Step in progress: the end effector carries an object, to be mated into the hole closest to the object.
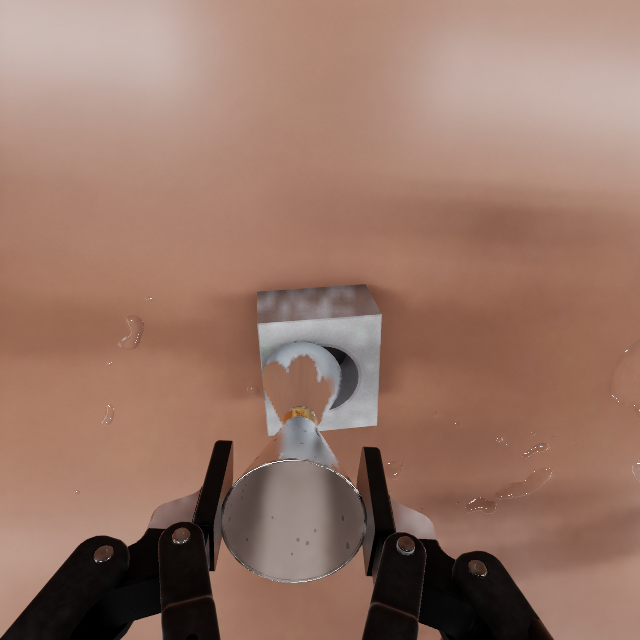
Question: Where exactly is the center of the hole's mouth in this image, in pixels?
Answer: (319, 380)
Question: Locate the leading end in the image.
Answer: (302, 379)
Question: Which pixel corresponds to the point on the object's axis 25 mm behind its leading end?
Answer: (301, 399)
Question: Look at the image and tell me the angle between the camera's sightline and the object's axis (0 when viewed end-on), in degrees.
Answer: 23 degrees
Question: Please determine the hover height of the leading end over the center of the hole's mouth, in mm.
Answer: 6.2 mm
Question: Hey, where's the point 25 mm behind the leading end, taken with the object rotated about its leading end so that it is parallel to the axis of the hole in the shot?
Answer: (306, 407)
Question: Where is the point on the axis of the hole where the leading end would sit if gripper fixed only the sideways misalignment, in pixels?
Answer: (321, 386)
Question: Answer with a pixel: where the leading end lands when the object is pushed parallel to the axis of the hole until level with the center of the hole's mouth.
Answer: (301, 373)
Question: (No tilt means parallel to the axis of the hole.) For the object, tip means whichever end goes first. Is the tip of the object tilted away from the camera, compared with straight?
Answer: Yes
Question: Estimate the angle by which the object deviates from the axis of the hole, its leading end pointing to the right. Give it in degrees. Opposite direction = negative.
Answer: +4
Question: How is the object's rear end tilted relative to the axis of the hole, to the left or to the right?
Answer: left
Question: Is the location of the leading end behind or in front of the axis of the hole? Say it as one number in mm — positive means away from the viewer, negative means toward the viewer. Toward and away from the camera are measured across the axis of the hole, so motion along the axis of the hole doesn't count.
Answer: -7.0
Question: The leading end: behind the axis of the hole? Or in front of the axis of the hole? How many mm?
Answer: in front, 7.0 mm
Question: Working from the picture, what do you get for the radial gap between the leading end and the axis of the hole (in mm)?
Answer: 11.9 mm
